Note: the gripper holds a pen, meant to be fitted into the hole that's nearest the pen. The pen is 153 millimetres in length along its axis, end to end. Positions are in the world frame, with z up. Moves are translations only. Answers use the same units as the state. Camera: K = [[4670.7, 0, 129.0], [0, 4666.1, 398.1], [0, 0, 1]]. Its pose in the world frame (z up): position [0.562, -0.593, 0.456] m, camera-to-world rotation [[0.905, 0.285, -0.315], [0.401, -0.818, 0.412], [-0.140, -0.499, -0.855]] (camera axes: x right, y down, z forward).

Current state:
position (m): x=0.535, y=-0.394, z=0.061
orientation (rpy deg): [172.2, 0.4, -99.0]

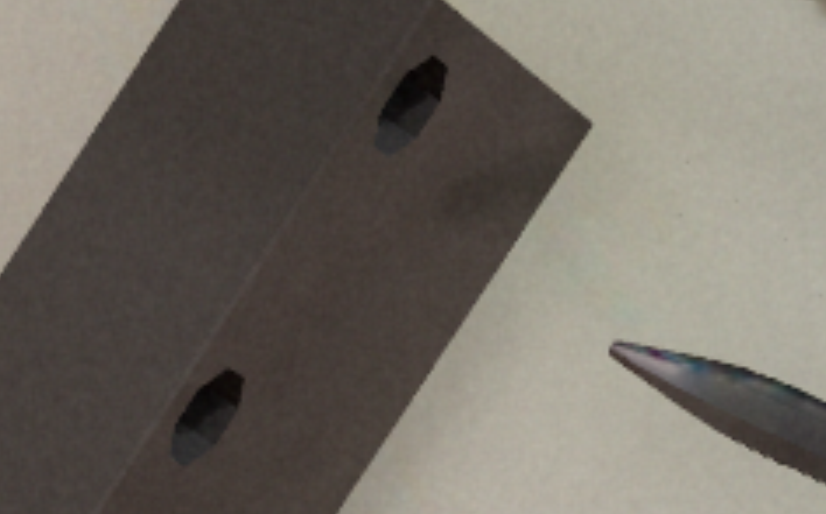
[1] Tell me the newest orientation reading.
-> [172.2, 0.4, -99.0]
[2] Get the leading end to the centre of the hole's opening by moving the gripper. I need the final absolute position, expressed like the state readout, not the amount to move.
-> x=0.507, y=-0.377, z=0.066
